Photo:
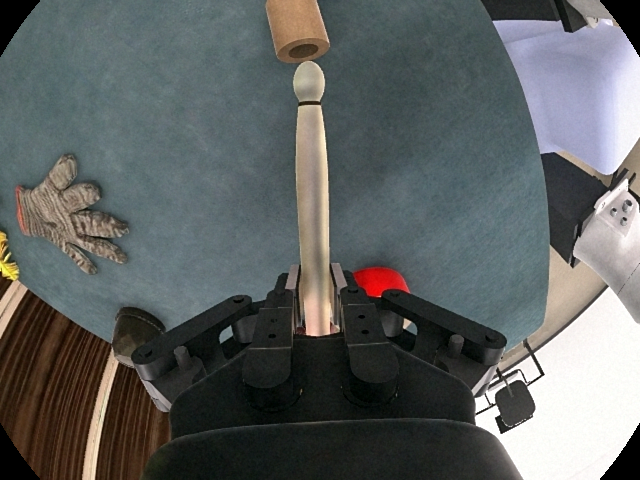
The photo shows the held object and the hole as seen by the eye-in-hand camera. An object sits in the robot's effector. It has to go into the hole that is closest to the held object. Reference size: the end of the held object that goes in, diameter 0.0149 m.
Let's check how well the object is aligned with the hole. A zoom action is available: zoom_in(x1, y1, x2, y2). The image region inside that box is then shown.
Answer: zoom_in(210, 0, 410, 200)
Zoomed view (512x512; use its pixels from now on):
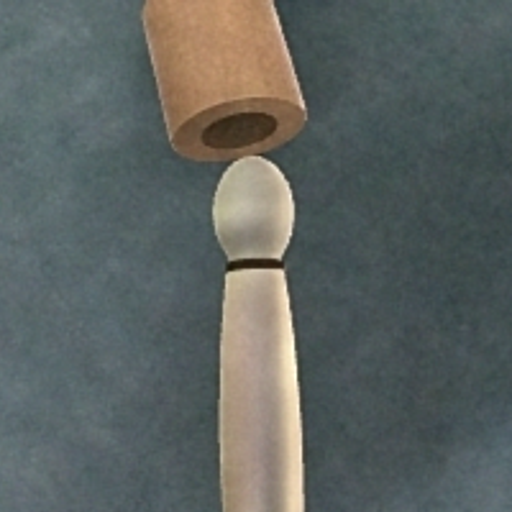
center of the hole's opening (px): (239, 131)
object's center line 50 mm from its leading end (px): (259, 407)
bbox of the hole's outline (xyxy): [200, 112, 278, 149]
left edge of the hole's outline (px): (200, 140)
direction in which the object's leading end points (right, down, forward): [-0.03, -0.91, -0.41]
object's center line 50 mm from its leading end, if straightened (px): (310, 401)
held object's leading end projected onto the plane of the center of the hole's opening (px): (238, 106)

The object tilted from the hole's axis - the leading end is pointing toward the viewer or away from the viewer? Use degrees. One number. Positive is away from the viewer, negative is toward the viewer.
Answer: -9

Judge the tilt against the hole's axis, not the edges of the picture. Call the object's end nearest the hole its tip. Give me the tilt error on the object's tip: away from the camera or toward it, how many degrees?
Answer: Toward the camera, 9°

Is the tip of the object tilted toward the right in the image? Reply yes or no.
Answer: yes

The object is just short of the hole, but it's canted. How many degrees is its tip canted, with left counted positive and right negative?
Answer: -11°

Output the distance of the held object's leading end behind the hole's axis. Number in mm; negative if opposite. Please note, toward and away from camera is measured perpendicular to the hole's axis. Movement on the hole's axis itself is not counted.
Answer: -10.9
